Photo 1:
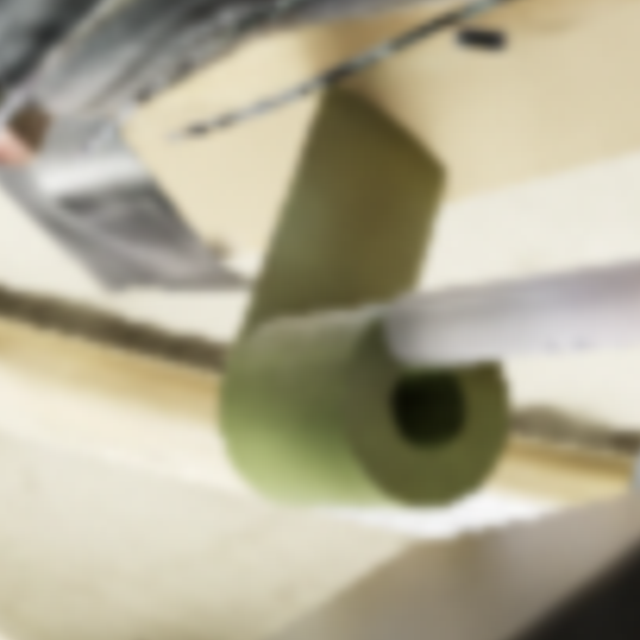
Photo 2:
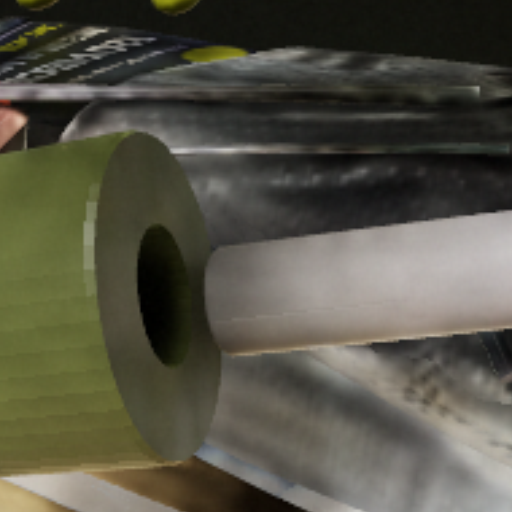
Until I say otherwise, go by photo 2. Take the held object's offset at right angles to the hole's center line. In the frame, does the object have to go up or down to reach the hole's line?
It has to go up in the frame.
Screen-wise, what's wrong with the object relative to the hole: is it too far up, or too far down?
It's too far down on the screen.
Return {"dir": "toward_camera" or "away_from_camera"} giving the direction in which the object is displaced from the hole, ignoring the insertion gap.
{"dir": "away_from_camera"}
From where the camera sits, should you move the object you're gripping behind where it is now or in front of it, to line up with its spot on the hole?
In front
